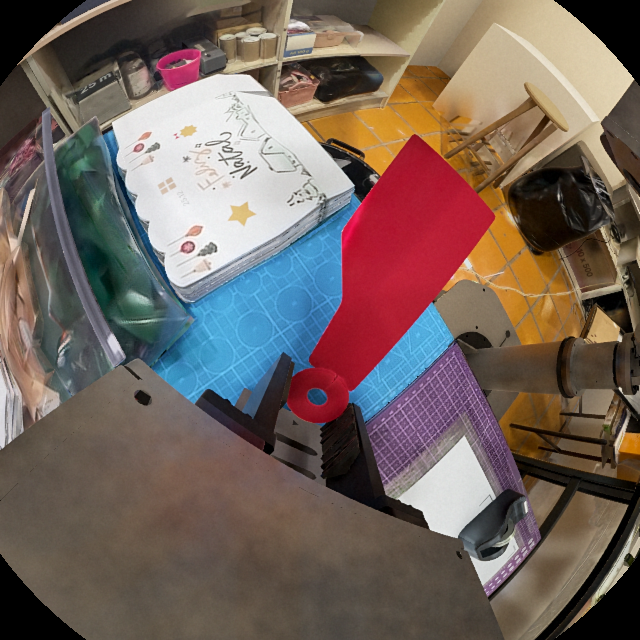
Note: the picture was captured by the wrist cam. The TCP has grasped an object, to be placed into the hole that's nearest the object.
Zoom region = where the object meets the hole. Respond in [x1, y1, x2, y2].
[190, 260, 480, 550]
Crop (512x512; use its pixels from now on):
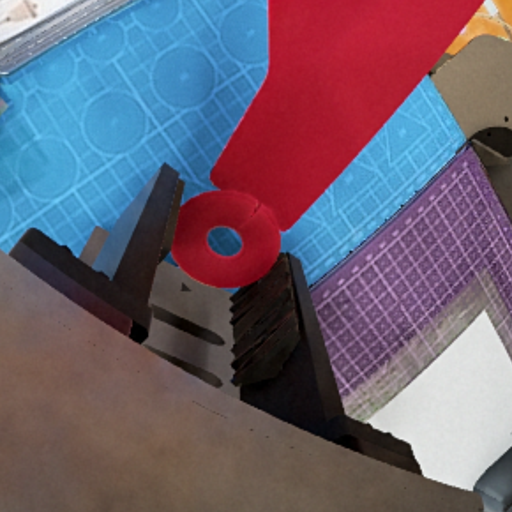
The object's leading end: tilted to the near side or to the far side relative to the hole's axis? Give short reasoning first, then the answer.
If it were straight, the object would be seen about 56° from end-on
It's seen about 62° from end-on
Its tail end leans 62 - 56 = 6° to the far side, so its leading end points to the near side
=> Near side
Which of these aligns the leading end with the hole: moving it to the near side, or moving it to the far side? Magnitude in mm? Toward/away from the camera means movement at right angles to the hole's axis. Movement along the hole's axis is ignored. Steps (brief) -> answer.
Leading end at (198, 282), hole at (179, 322)
Gap along the axis ≈ 24.3 mm
Pushed straight in, it lands at (168, 324)
Its miss has a component of 7.6 px to the near side
Scale that way ≈ 1.63 px/mm
Offset = 7.6 / 1.63 = 4.7 mm
=> Far side, 4.7 mm
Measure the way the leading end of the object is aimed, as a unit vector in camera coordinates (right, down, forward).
[-0.50, 0.85, 0.14]
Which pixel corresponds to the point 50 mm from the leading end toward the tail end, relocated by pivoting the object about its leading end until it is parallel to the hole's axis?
(275, 171)
